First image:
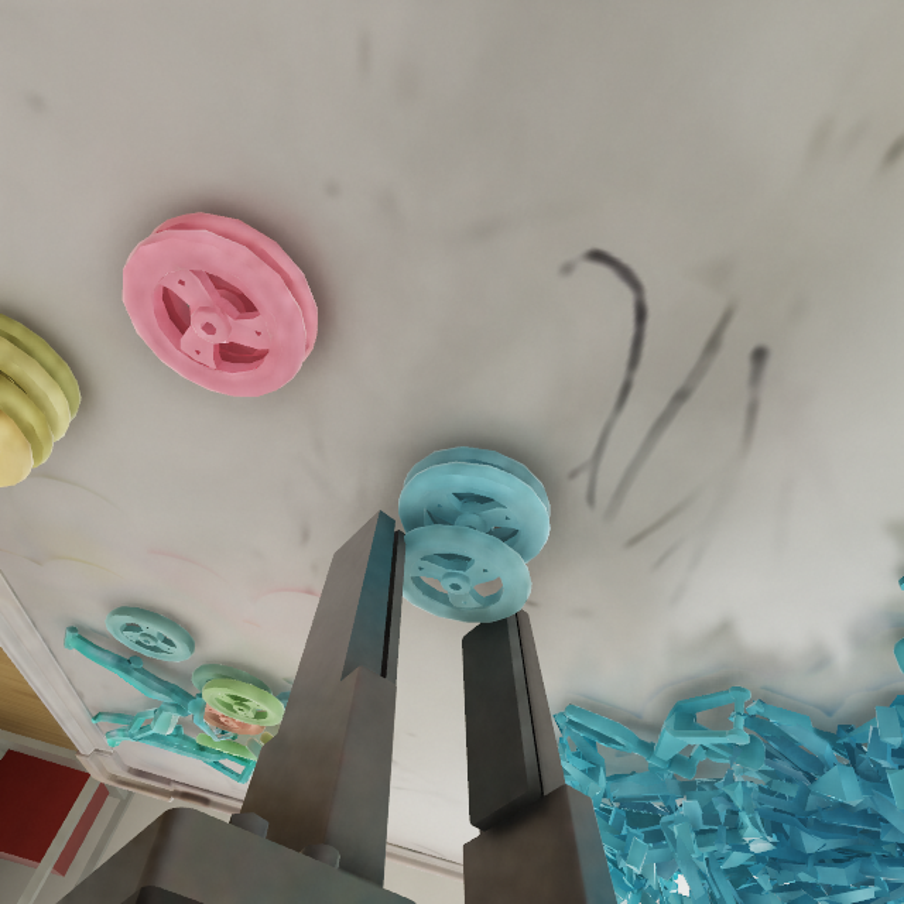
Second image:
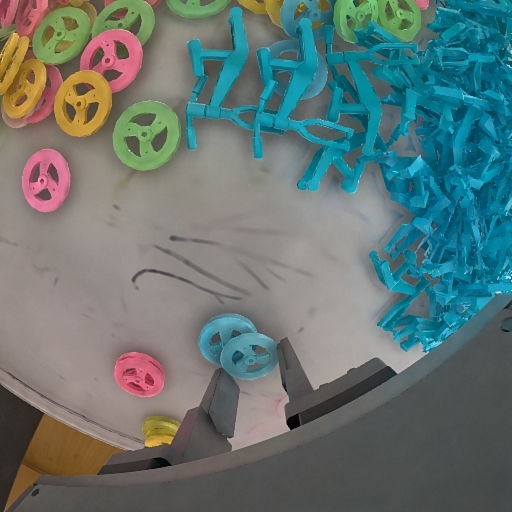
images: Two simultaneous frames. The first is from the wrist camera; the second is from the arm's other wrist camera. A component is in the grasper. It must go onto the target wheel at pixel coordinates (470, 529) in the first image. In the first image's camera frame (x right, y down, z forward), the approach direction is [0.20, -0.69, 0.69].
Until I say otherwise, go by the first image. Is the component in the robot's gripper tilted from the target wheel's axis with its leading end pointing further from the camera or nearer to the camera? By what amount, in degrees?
Further, 1 deg

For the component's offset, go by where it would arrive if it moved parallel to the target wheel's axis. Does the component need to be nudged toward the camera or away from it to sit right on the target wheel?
Toward it

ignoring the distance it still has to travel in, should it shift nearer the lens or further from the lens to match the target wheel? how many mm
nearer the lens, 12.4 mm
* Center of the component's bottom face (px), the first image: [460, 567]
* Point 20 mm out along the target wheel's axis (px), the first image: [449, 618]
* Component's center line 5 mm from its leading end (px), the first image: [455, 586]
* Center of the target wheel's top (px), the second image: [228, 346]
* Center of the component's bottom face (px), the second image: [249, 354]
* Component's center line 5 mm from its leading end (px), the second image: [251, 360]
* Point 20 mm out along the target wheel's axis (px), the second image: [231, 373]
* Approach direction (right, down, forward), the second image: [-0.14, -0.33, 0.93]
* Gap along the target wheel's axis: 0.7 mm
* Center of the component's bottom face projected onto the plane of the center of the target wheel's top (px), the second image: [249, 353]
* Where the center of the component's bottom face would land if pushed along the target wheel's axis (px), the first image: [460, 564]

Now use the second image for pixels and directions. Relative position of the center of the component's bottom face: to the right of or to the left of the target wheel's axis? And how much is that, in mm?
Right, 10.2 mm

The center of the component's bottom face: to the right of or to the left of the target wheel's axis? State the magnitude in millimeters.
Right, 10.2 mm
